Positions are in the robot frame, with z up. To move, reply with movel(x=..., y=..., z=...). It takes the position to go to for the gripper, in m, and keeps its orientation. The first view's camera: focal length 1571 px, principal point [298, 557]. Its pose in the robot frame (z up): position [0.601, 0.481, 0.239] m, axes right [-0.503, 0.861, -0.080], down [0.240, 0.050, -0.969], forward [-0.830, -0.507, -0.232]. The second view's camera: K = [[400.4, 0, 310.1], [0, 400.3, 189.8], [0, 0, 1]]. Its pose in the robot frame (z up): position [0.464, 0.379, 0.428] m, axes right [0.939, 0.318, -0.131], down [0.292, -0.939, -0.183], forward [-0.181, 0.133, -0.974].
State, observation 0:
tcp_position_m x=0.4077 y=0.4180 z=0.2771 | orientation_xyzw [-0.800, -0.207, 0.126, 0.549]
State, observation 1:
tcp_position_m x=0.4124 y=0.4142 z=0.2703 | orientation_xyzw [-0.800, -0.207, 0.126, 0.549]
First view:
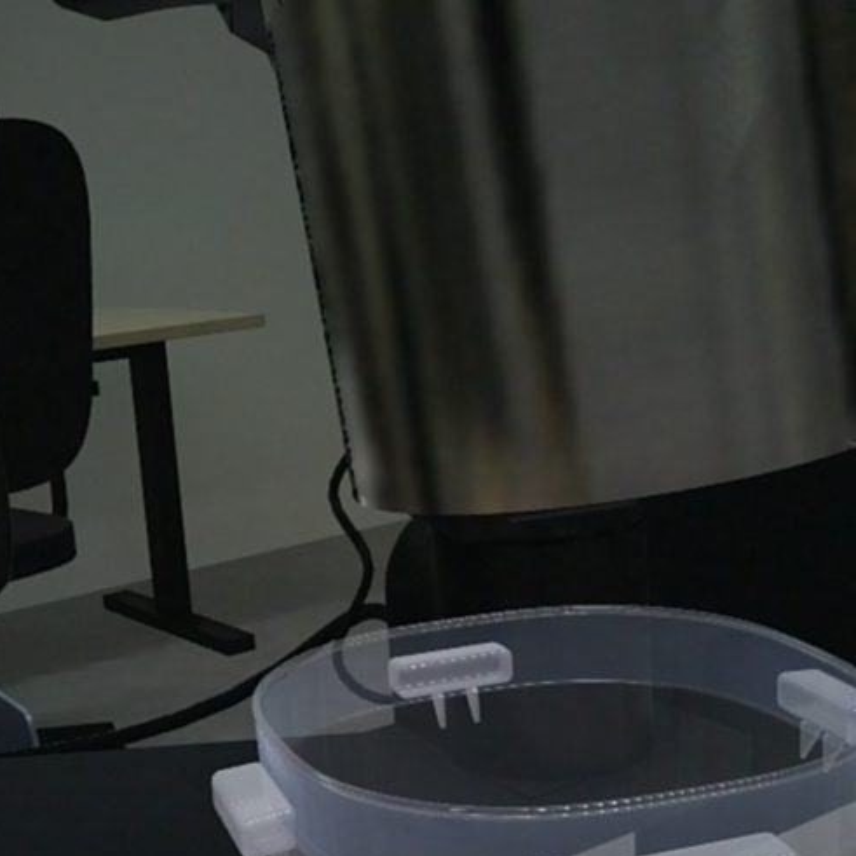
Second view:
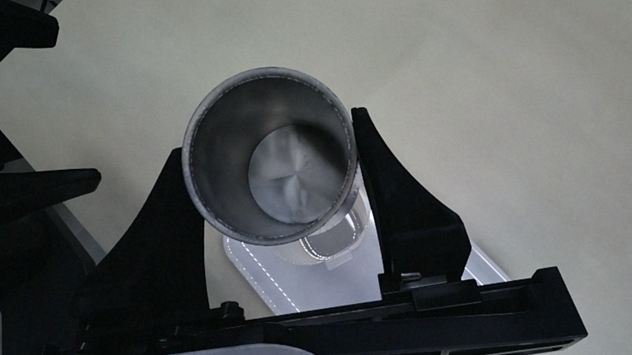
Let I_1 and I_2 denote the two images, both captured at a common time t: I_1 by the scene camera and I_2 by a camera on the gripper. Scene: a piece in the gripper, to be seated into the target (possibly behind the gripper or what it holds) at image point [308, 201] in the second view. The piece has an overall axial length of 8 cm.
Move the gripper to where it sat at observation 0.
movel(x=0.4077, y=0.4180, z=0.2771)
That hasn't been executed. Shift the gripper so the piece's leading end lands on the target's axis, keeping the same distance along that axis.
movel(x=0.4156, y=0.4049, z=0.2703)
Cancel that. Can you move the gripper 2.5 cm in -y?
movel(x=0.4124, y=0.3892, z=0.2703)
